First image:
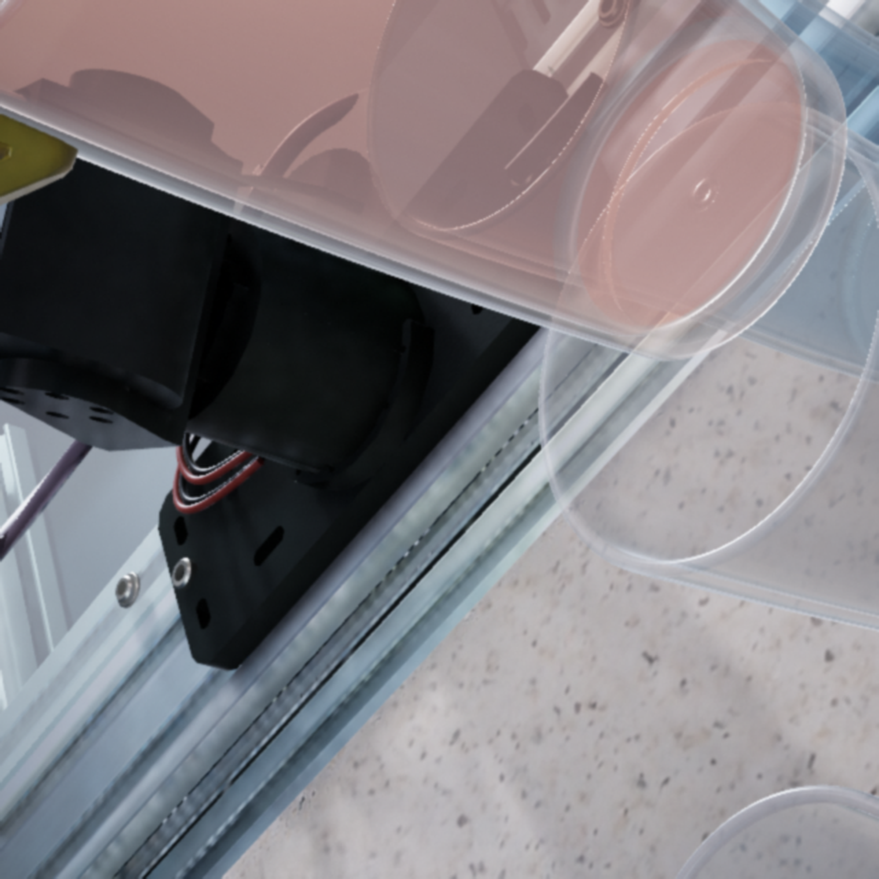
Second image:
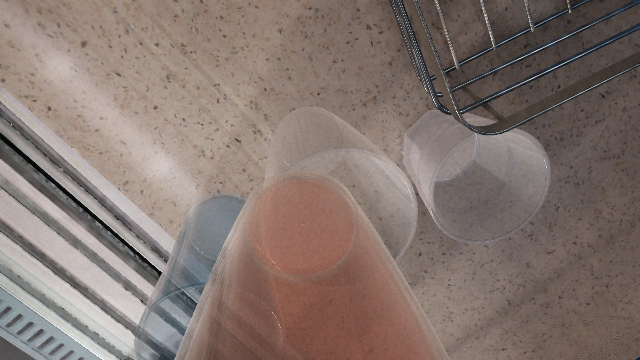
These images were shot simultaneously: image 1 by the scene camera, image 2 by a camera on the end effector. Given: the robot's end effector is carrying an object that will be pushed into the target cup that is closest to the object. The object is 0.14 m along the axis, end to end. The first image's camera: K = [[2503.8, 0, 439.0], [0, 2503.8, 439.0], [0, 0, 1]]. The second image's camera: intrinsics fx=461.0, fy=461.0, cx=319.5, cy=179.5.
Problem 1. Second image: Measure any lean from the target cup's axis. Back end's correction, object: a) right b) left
a

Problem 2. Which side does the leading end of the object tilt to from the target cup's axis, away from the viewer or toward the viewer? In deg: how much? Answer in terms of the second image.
Away, 1°

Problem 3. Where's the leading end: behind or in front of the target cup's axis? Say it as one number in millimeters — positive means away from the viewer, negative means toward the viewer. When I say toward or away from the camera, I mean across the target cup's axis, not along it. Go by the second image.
-10

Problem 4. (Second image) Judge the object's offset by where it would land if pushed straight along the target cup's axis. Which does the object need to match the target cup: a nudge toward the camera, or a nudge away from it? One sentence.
It needs a nudge away from the camera.

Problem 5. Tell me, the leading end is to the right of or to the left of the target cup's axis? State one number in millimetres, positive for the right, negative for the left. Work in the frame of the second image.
-20

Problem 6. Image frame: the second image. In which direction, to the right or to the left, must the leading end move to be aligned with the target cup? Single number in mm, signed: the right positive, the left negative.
20
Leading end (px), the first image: (718, 200)
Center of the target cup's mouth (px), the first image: (701, 333)
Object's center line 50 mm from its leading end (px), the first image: (497, 75)
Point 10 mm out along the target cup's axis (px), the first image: (658, 316)
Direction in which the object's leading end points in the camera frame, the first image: [0.75, 0.34, 0.56]
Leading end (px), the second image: (300, 222)
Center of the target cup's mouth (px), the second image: (341, 223)
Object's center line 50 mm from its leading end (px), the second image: (304, 280)
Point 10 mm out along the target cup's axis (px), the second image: (344, 233)
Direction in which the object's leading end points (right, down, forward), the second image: [-0.07, -0.38, 0.92]
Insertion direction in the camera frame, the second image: [-0.14, -0.38, 0.92]
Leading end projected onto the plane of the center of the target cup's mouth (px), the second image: (299, 218)
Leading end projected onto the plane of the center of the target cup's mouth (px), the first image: (737, 209)

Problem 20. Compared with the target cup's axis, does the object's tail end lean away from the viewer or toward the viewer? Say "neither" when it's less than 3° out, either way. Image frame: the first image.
neither
